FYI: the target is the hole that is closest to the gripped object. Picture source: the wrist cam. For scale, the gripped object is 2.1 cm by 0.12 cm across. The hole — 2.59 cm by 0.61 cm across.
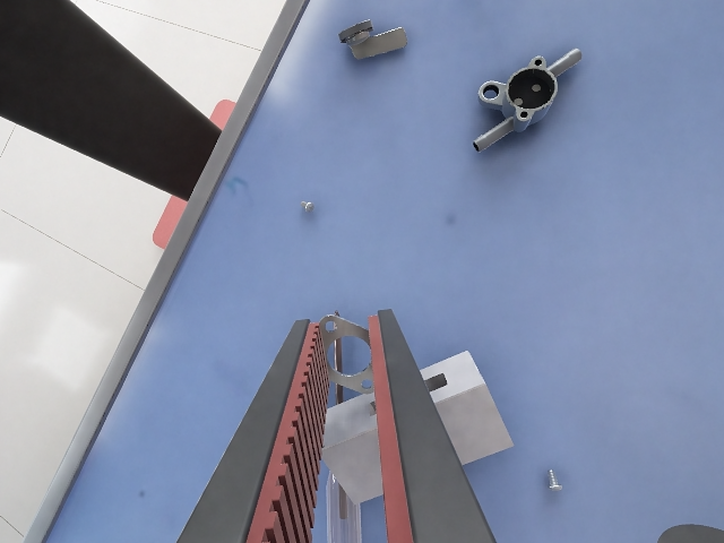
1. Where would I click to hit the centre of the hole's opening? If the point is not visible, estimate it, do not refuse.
(407, 394)
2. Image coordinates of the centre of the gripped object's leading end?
(372, 392)
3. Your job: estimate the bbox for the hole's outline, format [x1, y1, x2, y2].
[369, 372, 448, 416]
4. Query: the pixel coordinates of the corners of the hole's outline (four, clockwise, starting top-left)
(369, 403), (443, 372), (448, 384), (369, 416)
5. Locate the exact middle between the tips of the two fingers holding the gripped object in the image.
(348, 353)
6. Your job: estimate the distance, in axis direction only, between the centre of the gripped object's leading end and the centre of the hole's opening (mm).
2.9
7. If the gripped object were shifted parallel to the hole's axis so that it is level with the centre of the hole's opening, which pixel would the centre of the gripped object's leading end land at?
(376, 398)
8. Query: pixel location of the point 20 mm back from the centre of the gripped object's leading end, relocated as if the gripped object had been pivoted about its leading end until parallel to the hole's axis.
(343, 343)
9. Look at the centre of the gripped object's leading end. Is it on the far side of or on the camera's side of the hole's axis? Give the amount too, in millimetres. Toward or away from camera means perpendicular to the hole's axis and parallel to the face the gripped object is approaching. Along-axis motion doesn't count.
6.3 mm to the far side
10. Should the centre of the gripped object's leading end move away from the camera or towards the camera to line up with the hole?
Towards
